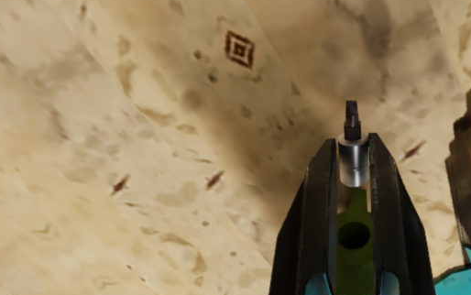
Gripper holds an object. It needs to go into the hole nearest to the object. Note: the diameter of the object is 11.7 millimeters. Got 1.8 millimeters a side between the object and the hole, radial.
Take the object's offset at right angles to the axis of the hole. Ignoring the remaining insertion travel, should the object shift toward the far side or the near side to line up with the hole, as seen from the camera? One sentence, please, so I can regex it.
It should shift toward the far side.
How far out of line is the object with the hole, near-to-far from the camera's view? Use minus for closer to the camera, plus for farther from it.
-3.1 mm
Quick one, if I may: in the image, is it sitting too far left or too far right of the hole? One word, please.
right
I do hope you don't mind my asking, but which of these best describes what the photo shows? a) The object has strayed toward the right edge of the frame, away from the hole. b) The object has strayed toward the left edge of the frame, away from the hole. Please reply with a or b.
a
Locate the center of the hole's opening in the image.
(353, 234)
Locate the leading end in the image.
(354, 178)
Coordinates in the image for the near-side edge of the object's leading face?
(355, 188)
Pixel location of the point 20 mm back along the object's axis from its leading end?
(352, 135)
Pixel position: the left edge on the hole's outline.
(336, 236)
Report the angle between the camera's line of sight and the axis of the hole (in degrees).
42.9
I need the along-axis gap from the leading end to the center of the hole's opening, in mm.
33.9
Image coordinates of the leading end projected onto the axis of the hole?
(350, 174)
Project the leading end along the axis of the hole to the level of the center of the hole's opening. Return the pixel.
(357, 240)
